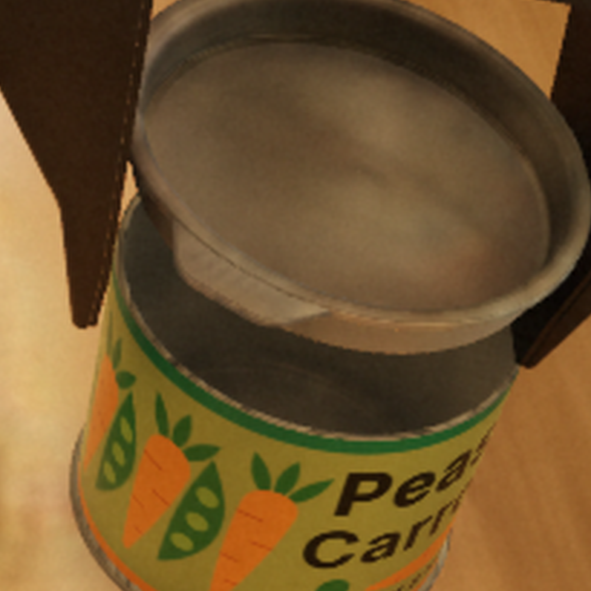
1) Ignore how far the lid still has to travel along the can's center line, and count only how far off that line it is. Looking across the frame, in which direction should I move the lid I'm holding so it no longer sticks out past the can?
To the right.
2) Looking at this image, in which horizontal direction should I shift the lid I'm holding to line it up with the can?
To the right.
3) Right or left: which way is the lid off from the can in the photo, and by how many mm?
Left, 0.9 mm
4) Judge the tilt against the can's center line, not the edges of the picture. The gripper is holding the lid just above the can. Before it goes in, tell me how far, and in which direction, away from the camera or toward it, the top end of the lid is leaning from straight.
2 degrees, toward the camera
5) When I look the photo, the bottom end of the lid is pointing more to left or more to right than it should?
left
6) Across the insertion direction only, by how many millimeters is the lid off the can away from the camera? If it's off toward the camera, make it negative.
-7.9 mm
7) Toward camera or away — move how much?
7.9 mm away from the camera.
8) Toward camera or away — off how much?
7.9 mm toward the camera.
